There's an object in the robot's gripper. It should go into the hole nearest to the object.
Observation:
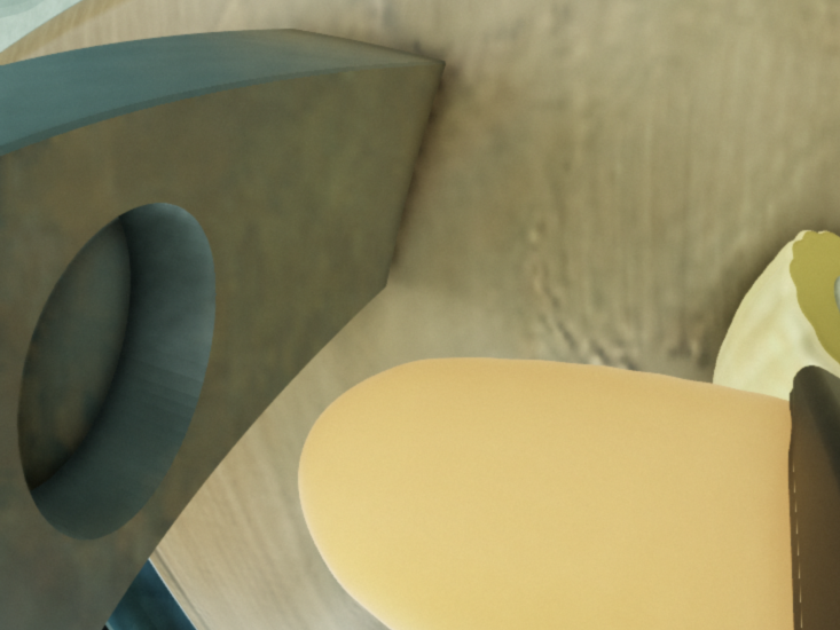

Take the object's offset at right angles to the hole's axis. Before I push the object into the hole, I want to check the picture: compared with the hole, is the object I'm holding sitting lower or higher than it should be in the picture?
lower
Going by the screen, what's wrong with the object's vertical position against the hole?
It's low
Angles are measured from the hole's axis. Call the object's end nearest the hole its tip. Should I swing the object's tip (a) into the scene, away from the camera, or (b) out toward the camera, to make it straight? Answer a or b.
a
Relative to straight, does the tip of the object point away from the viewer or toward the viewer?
toward
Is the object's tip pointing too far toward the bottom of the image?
No
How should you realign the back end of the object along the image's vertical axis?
Tilt it up
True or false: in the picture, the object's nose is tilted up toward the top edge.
True
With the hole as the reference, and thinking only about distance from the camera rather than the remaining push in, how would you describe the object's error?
Further from the camera than the target
